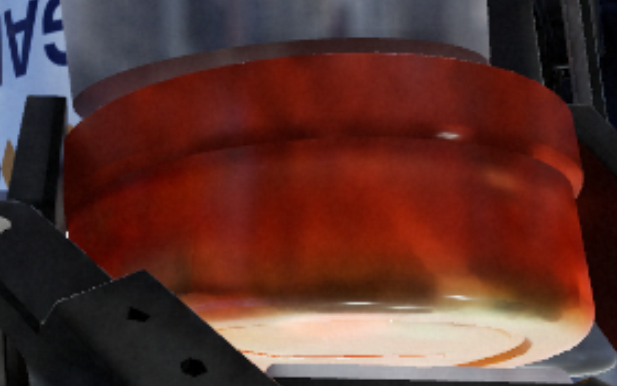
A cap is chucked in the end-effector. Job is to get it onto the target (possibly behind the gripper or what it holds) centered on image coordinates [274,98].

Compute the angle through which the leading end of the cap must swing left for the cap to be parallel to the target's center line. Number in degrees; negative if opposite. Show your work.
Leading end at (304, 154)
30 mm back along its center line: (322, 352)
If it were straight, that would be at (323, 355)
The difference has a component of 1.1 px left
At about 7.03 px/mm, that's 1.1 / 7.03 = 0.2 mm
Its rear end leans asin(0.2 / 30) = 0° that way
Final answer: 0
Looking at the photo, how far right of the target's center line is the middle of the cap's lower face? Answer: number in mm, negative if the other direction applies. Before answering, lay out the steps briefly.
Leading end at (304, 154), target at (274, 98)
Gap along the axis ≈ 8.4 mm
Pushed straight on, it lands at (299, 101)
Its miss has a component of 24.6 px right
Scale that way ≈ 6.56 px/mm
Offset = 24.6 / 6.56 = 3.8 mm
Final answer: 3.8
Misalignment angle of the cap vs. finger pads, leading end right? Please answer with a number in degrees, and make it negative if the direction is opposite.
-1
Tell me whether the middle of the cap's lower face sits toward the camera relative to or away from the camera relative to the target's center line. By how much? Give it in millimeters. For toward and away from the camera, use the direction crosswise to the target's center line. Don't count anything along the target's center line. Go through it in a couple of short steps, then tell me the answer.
Leading end at (304, 154), target at (274, 98)
Gap along the axis ≈ 8.4 mm
Pushed straight on, it lands at (299, 101)
Its miss has a component of 5.9 px away from the camera
Scale that way ≈ 1.34 px/mm
Offset = 5.9 / 1.34 = 4.4 mm
Final answer: away, 4.4 mm
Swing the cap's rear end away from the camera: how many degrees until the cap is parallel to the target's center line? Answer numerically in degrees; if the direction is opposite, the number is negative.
11
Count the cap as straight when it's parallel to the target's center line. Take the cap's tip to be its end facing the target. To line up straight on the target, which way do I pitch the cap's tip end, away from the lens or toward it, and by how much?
Toward the lens, 11°
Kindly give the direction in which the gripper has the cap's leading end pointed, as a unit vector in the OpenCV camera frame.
[0.00, -0.91, 0.41]
